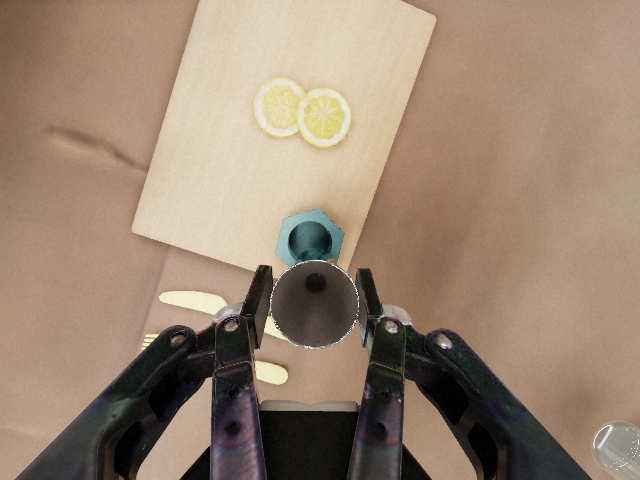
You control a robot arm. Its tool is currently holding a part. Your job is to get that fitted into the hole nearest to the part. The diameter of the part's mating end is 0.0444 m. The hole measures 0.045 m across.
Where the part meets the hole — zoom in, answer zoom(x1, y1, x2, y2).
zoom(240, 190, 390, 340)
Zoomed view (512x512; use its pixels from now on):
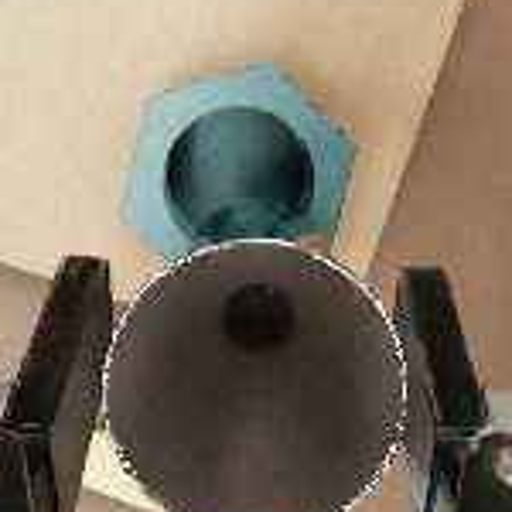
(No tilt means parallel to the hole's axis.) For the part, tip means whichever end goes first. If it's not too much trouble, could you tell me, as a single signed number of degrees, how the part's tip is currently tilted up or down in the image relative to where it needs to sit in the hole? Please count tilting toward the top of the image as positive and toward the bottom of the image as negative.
-3°
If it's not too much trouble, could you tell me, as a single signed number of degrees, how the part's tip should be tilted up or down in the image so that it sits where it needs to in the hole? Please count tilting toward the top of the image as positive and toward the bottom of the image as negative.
+3°
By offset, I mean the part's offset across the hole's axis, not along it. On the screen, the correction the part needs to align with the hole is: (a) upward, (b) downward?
(a) upward
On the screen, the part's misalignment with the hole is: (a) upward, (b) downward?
(b) downward
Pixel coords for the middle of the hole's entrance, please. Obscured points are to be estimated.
[239, 182]
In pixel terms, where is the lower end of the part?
[258, 274]
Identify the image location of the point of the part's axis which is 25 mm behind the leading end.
[258, 289]
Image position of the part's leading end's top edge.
[258, 198]
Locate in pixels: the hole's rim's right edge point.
[315, 181]
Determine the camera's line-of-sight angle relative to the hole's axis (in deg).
6
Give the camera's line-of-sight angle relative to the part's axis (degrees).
9
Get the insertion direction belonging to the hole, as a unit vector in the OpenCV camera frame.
[-0.07, -0.09, 0.99]
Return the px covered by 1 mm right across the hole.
3.4
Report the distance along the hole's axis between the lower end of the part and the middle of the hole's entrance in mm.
Unclear when looking along the axis: about 0 to 19 mm. A look from the side would help.
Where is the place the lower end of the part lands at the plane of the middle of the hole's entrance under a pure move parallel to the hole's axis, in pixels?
[257, 270]
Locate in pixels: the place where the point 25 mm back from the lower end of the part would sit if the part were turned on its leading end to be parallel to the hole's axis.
[263, 294]
